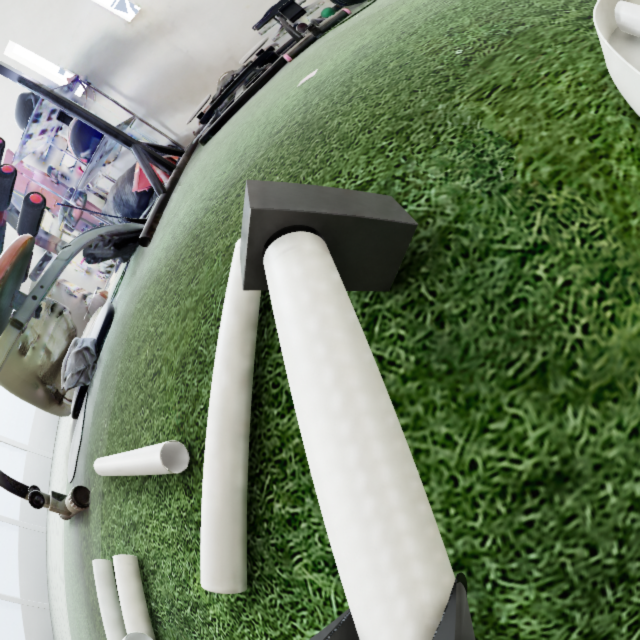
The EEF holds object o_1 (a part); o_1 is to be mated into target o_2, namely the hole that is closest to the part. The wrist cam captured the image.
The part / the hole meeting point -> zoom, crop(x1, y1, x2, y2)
crop(100, 200, 410, 510)
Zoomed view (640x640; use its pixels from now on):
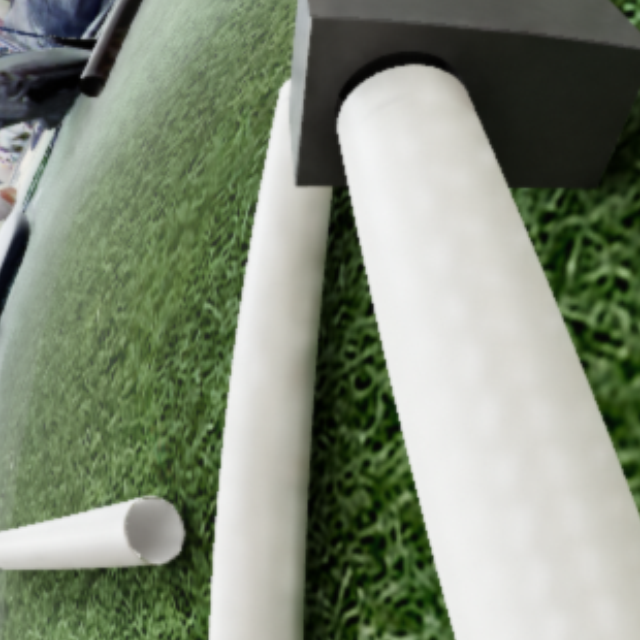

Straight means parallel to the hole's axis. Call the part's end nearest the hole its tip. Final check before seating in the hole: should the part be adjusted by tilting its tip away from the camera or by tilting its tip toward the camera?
It should be adjusted by tilting its tip 5° away from the camera.

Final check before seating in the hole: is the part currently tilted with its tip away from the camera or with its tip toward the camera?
It is tilted with its tip 5° toward the camera.

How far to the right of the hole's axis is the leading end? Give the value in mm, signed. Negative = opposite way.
-0.1

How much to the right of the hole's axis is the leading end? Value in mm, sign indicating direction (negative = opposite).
-0.1
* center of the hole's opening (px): (402,110)
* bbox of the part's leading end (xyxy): [337, 64, 470, 168]
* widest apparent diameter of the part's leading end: 135 px
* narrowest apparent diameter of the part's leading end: 101 px
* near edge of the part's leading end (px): (388,68)
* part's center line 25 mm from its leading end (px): (430,202)
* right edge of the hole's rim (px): (467,90)
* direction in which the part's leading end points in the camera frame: [-0.25, -0.77, 0.59]
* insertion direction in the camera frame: [-0.24, -0.71, 0.66]
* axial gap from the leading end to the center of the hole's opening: 4.1 mm
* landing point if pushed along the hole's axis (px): (401,109)
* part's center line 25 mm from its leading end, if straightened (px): (428,194)
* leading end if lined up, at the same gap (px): (405,121)
